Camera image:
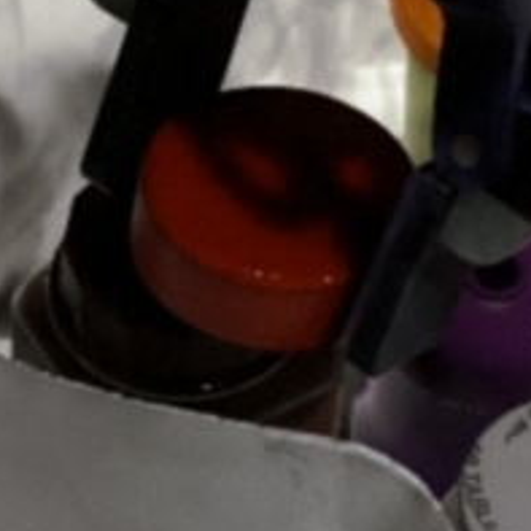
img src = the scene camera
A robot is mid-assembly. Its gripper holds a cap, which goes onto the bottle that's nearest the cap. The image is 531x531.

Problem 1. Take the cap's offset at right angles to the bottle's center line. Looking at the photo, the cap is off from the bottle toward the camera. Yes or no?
Yes

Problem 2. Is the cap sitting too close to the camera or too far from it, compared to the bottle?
Too close

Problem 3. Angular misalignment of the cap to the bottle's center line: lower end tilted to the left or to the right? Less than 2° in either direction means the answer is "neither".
left

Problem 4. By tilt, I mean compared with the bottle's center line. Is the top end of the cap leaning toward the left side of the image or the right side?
Right side

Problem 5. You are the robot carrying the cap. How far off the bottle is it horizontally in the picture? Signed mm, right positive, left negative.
+13.8 mm

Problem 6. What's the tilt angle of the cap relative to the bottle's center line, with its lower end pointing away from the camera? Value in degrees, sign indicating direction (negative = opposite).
-9

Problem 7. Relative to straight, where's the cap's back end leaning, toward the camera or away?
It's leaning away from the camera.

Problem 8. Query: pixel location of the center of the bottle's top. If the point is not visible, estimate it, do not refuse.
(183, 239)

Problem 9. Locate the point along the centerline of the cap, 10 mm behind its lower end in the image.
(279, 200)

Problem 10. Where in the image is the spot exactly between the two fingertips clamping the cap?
(251, 276)

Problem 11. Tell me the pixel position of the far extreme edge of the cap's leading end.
(277, 147)

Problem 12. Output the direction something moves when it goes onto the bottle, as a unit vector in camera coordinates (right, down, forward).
[-0.08, 0.63, 0.77]

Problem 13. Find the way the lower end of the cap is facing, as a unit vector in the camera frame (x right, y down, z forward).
[-0.14, 0.74, 0.66]

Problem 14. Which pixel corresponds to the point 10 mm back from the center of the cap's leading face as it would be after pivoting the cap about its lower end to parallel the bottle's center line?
(275, 207)

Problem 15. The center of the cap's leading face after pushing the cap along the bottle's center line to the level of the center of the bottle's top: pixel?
(269, 272)

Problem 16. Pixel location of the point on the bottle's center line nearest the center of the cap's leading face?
(184, 212)
